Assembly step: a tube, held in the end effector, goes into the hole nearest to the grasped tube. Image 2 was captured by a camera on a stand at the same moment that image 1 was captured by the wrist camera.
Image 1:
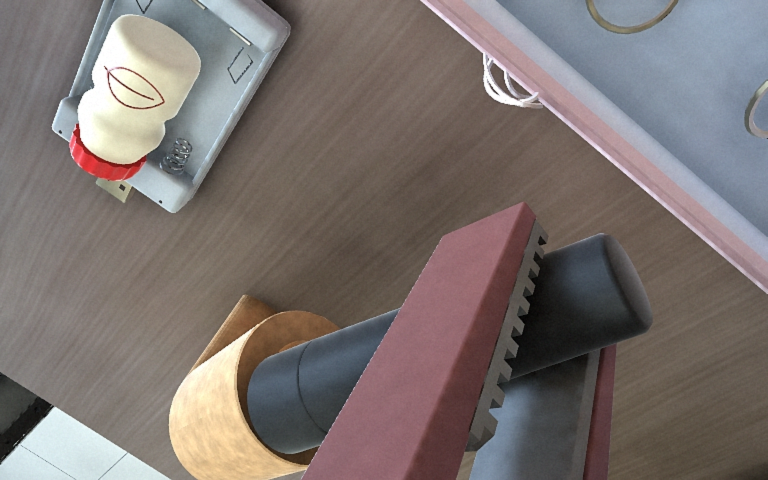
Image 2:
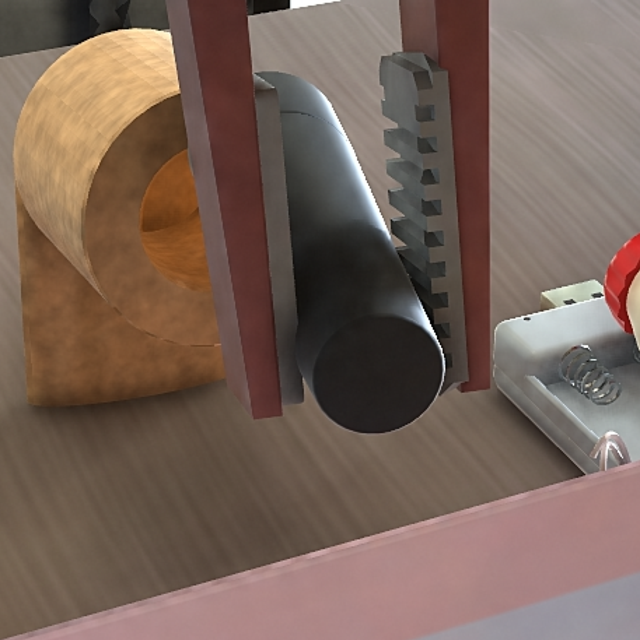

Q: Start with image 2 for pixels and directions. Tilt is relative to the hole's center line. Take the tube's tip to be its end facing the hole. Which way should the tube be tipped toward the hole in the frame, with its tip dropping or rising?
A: dropping
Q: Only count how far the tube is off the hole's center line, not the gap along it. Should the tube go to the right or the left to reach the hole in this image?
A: The left
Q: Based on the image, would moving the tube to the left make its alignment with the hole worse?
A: No
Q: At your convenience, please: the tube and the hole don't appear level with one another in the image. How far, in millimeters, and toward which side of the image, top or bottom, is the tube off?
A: Toward the top, 14 mm
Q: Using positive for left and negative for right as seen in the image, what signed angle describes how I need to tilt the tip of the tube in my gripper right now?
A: 7.7°
